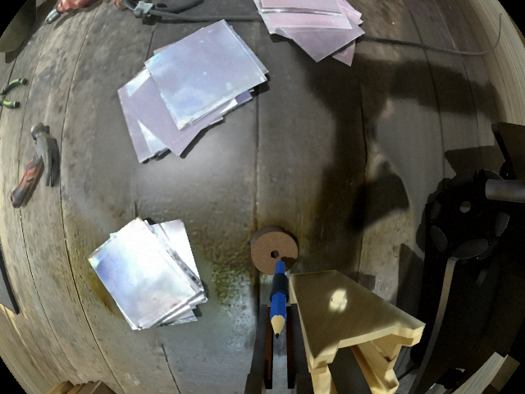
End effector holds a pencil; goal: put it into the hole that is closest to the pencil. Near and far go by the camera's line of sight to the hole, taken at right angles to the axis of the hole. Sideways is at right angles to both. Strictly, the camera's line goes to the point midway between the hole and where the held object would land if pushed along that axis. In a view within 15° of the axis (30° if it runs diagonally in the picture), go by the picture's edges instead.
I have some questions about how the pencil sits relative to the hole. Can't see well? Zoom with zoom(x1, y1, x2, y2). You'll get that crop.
zoom(220, 230, 320, 330)
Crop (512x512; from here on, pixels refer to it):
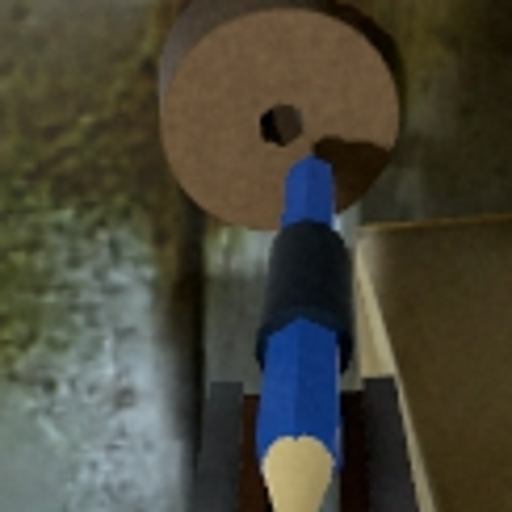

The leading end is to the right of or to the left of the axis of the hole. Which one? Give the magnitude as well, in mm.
Right, 1.5 mm

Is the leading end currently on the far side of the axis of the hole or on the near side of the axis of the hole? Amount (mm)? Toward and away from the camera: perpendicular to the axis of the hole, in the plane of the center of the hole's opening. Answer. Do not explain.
Far side, 2.8 mm

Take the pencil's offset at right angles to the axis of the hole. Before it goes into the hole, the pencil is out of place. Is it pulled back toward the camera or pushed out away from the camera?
Pushed out

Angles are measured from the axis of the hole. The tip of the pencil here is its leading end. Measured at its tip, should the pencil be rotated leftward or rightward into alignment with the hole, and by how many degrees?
Leftward, 6°

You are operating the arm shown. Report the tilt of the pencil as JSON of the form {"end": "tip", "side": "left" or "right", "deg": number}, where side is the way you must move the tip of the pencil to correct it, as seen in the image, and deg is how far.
{"end": "tip", "side": "left", "deg": 6}

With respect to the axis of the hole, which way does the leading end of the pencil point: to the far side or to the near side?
Far side

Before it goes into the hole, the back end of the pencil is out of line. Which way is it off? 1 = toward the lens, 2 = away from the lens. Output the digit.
1

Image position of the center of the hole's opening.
(282, 124)

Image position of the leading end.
(310, 177)

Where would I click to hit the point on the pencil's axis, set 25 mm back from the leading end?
(309, 216)

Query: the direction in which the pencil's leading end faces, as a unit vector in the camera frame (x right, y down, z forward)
[0.09, 0.05, 0.99]

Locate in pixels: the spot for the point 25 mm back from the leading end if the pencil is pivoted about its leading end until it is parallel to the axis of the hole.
(332, 232)

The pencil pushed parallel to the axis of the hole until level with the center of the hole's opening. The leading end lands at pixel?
(292, 133)
